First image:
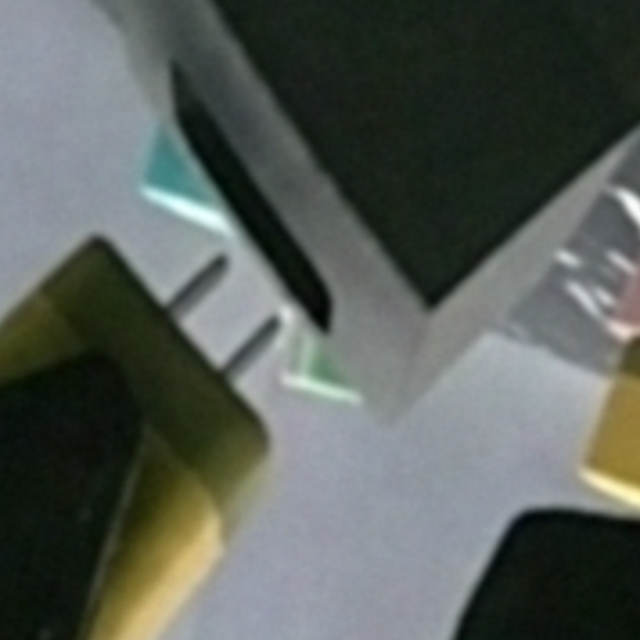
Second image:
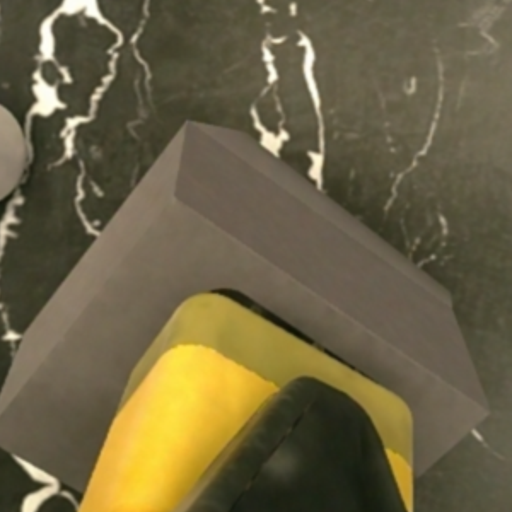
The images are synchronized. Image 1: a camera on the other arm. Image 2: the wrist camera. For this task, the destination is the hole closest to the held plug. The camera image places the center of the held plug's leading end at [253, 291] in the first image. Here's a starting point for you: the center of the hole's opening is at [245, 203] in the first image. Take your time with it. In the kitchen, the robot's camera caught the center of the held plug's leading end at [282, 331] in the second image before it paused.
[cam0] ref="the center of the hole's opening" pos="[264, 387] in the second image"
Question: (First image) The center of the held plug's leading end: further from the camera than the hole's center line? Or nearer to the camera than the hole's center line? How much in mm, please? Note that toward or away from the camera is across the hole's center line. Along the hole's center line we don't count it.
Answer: further, 11.6 mm

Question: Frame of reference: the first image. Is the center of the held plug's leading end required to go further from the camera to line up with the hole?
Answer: no

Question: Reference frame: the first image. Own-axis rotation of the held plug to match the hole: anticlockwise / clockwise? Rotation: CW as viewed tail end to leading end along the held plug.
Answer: clockwise

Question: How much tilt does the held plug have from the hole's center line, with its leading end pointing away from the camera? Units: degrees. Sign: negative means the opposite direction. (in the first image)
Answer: 10

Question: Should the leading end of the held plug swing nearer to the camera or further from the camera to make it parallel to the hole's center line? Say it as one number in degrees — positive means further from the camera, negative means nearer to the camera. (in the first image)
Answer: -10

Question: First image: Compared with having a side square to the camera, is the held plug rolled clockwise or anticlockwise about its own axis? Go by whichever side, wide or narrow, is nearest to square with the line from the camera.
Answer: anticlockwise

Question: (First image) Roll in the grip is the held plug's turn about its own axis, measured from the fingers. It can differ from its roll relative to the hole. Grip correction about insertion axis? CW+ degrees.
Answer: +8°

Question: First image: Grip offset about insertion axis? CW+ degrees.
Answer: -8°
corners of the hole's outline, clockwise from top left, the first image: [166, 43], [336, 292], [328, 346], [173, 126]
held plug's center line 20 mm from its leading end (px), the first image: [166, 379]
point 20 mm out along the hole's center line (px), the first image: [146, 293]
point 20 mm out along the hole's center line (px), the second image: [266, 458]
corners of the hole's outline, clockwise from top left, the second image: [217, 276], [399, 396], [305, 485], [130, 378]
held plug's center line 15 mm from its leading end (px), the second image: [271, 388]
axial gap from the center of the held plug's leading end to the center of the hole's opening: 4.3 mm
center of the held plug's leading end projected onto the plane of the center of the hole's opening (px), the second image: [281, 318]
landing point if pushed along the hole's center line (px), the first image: [272, 272]
